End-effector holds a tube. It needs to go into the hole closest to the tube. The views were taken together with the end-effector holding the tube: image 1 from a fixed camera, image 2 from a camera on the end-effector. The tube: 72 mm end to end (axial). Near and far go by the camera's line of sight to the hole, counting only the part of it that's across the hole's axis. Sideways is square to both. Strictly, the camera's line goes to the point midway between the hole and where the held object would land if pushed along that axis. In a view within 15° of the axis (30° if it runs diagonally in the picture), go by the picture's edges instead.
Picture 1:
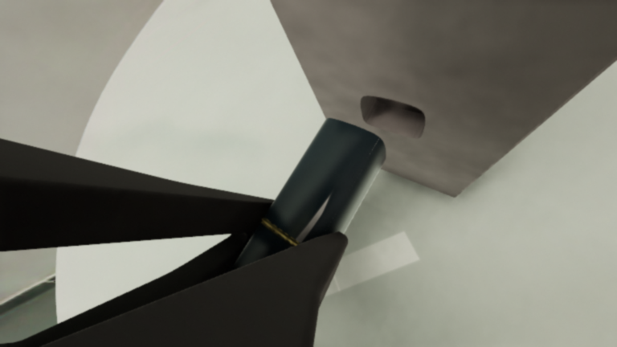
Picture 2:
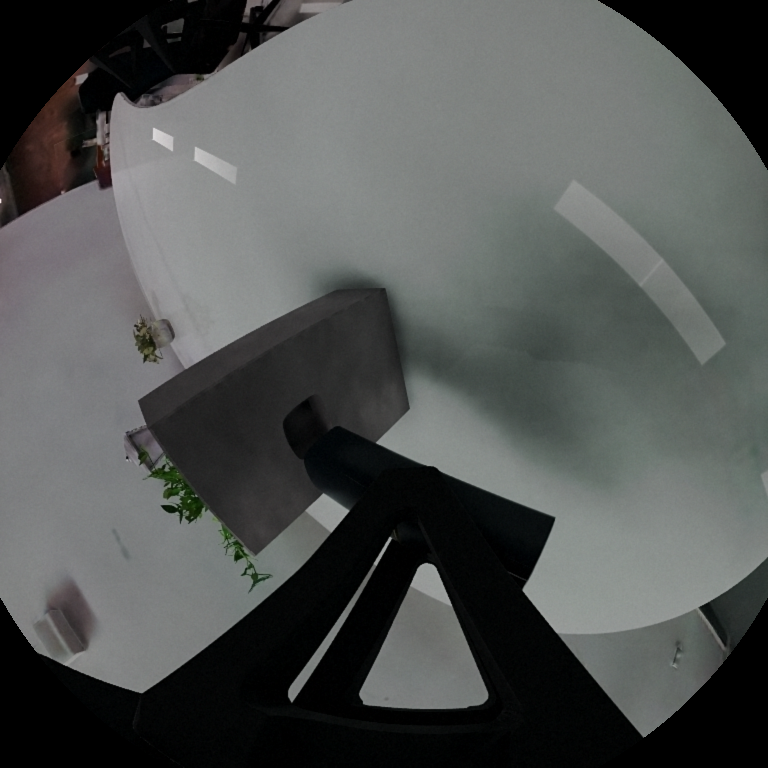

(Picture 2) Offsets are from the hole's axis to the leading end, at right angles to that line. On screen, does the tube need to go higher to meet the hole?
Yes
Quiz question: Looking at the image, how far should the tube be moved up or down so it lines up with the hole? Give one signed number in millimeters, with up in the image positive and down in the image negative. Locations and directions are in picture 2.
+7 mm
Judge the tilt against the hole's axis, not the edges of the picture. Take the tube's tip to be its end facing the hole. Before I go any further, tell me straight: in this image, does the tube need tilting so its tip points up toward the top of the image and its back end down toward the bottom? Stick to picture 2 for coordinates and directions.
No
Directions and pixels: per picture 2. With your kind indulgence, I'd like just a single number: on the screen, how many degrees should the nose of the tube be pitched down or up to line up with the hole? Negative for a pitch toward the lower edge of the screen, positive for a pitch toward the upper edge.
-2°
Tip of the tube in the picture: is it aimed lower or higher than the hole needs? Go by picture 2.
higher
